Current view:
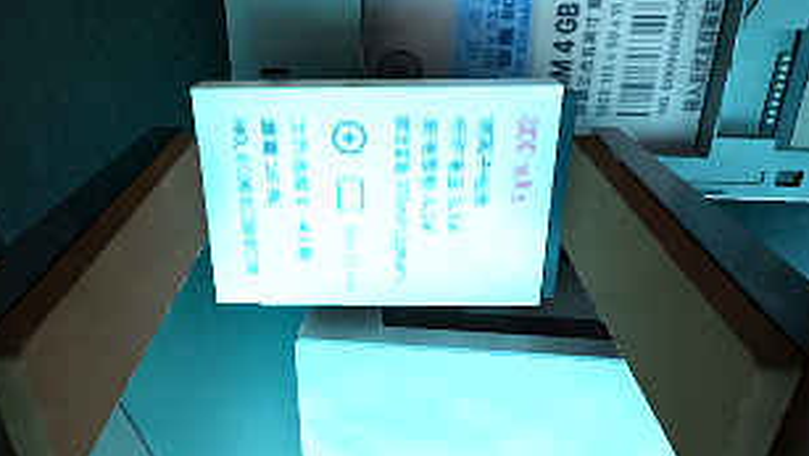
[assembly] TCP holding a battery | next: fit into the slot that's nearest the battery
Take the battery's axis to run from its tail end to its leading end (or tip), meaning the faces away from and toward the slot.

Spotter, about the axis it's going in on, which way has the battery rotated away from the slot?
Counterclockwise

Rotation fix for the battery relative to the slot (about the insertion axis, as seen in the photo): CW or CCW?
CW

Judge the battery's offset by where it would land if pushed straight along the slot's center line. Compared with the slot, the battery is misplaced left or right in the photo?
Left

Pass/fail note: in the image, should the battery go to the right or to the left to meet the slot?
To the right
